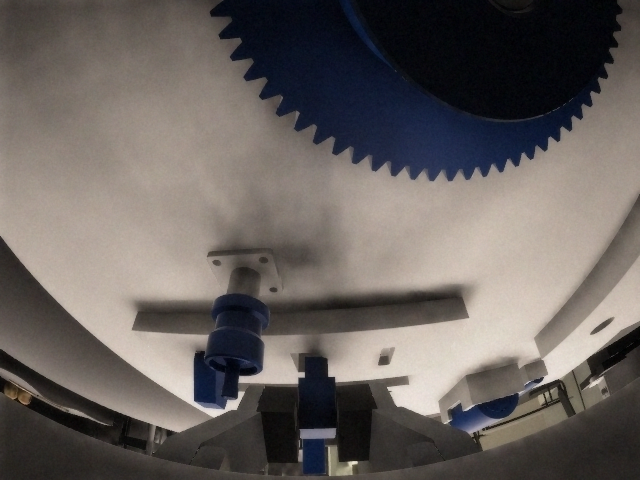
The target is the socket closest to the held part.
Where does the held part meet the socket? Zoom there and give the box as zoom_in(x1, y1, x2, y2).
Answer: zoom_in(230, 300, 390, 460)
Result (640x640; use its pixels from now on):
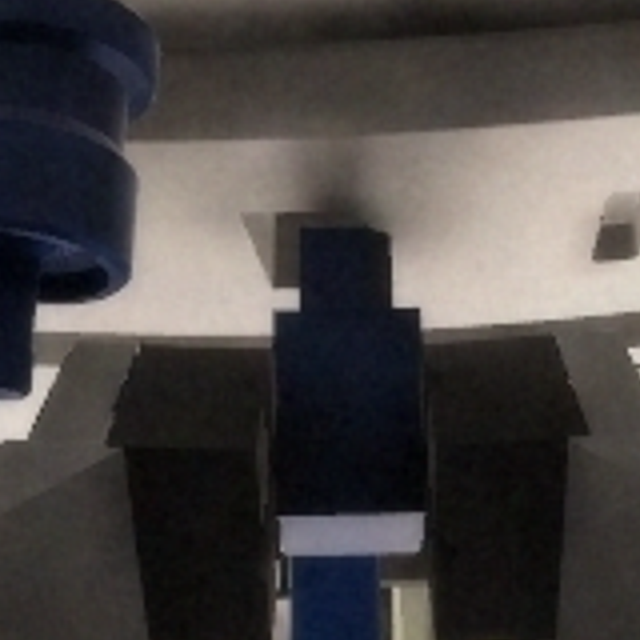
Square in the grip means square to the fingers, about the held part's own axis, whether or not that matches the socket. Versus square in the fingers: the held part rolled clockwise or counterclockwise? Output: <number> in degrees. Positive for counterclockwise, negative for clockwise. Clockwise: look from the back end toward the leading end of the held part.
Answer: -1
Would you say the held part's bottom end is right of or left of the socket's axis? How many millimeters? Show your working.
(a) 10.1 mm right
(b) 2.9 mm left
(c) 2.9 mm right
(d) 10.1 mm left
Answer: Leading end at (345, 262), socket at (314, 254)
Gap along the axis ≈ 2.0 mm
Pushed straight in, it lands at (345, 242)
Its miss has a component of 31.3 px right
Scale that way ≈ 10.97 px/mm
Offset = 31.3 / 10.97 = 2.9 mm
Answer: c
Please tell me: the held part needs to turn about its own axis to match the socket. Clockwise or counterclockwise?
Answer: counterclockwise
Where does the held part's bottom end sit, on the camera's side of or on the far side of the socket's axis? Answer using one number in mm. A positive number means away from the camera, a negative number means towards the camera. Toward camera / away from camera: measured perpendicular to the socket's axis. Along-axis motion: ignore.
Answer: -2.9
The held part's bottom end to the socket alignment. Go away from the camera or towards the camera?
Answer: away
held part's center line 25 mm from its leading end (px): (351, 532)
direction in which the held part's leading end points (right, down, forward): [-0.02, -0.68, 0.73]
